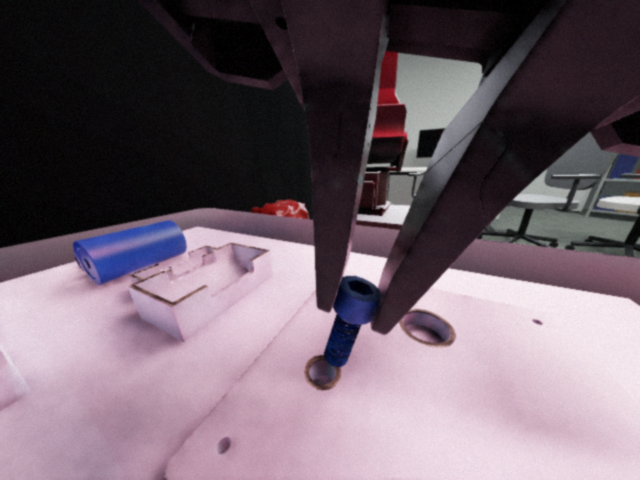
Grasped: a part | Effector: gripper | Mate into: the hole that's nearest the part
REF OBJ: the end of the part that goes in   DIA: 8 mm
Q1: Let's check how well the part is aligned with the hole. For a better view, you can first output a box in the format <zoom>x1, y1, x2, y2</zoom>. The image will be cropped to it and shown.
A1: <zoom>250, 250, 410, 410</zoom>
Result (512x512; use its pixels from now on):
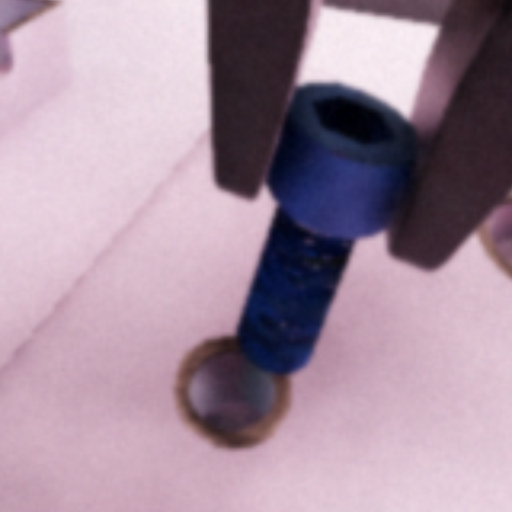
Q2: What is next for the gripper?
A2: Swing the part's tail end 14.5 degrees to the left, pivoting on its lower end. Move the part 4 mm to the left. Then slide it straight in.
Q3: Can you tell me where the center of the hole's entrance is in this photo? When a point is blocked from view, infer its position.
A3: (232, 387)
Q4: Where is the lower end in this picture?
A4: (273, 341)
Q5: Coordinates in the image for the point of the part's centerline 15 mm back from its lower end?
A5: (312, 230)
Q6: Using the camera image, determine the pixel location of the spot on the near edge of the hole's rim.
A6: (231, 431)
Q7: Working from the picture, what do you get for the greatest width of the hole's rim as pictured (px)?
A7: 86
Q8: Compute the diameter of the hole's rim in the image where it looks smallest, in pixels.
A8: 82
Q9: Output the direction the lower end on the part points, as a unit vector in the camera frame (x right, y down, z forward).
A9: [-0.23, 0.91, 0.35]
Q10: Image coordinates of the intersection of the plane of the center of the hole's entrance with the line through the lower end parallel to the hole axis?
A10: (273, 391)
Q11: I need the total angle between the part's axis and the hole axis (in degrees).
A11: 14.5
